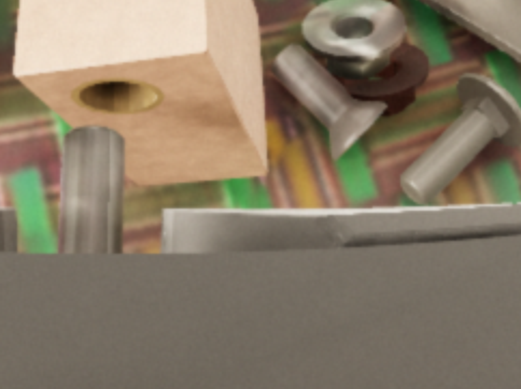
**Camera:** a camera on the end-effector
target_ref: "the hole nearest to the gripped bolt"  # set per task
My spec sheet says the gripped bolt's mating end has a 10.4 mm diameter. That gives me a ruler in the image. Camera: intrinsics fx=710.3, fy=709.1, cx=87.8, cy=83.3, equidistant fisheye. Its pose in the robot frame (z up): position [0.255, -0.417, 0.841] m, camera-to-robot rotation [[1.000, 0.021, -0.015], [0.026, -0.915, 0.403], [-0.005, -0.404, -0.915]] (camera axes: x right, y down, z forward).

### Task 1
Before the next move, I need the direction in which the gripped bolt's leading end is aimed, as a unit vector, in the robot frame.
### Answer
[0.01, 1.00, 0.04]
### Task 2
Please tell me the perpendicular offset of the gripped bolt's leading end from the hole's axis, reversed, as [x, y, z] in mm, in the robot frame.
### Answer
[3.7, 0.0, -0.3]
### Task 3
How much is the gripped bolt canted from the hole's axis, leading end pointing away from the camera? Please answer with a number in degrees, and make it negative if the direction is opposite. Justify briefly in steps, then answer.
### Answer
If it were straight, the gripped bolt would be seen about 70° from end-on
It's seen about 72° from end-on
Its rear end leans 72 - 70 = 2° further from the camera, so its leading end points nearer to the camera
Answer: -2
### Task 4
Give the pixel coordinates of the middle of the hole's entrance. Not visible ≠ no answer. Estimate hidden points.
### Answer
(117, 97)
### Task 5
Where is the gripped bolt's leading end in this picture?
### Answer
(94, 132)
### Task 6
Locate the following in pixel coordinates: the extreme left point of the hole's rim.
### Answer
(78, 96)
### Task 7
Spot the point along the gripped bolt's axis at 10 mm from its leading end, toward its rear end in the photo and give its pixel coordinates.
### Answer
(92, 191)
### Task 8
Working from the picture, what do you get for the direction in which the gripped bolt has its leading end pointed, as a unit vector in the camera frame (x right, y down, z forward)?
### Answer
[0.03, -0.93, 0.37]
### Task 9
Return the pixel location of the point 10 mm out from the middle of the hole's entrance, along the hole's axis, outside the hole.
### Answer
(116, 153)
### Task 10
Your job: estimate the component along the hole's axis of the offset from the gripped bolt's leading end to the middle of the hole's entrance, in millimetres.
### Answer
6.6
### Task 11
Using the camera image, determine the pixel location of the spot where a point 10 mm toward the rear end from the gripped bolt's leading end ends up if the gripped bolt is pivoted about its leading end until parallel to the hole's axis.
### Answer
(91, 190)
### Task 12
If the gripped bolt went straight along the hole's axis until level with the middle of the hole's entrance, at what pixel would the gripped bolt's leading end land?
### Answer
(95, 95)
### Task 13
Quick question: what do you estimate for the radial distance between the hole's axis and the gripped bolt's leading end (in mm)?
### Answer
3.8
